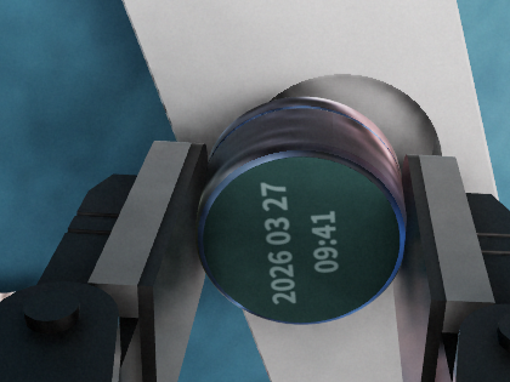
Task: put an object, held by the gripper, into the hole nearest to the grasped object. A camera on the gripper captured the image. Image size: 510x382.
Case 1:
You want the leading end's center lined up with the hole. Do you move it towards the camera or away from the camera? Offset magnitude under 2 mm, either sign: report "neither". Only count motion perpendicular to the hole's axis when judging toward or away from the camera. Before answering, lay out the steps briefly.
Leading end at [303, 185], hole at [341, 168]
Gap along the axis ≈ 2.1 mm
Pushed straight in, it lands at [303, 178]
Its miss has a component of 8.3 px away from the camera
Scale that way ≈ 5.96 px/mm
Offset = 8.3 / 5.96 = 1.4 mm
=> neither
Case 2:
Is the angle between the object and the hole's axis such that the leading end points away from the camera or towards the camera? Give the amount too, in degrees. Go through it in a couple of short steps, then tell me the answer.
If it were straight, the object would be seen about 29° from end-on
It's seen about 29° from end-on
Its back end leans 29 - 29 = 0°
=> 0°
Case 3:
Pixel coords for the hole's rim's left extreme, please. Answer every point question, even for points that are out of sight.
[239, 172]
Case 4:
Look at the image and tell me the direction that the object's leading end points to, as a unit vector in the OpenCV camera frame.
[-0.03, -0.47, 0.88]
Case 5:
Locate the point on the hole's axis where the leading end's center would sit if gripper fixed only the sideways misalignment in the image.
[341, 175]
